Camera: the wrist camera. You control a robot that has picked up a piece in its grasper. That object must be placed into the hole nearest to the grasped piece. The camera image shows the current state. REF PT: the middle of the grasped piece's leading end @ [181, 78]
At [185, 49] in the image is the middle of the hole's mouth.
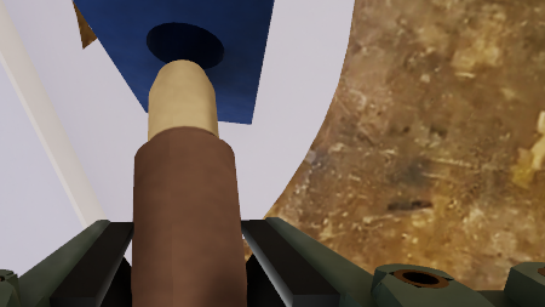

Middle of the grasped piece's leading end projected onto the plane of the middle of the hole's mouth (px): [184, 54]
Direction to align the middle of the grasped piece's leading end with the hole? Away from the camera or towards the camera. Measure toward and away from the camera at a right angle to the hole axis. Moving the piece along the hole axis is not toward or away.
Towards
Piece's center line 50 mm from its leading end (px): [185, 203]
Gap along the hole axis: 8.5 mm
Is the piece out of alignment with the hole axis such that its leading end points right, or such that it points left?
Left
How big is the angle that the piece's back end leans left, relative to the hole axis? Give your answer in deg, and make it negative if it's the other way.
-10
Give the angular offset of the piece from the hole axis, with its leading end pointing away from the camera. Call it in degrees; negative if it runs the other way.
20
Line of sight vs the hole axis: 61°
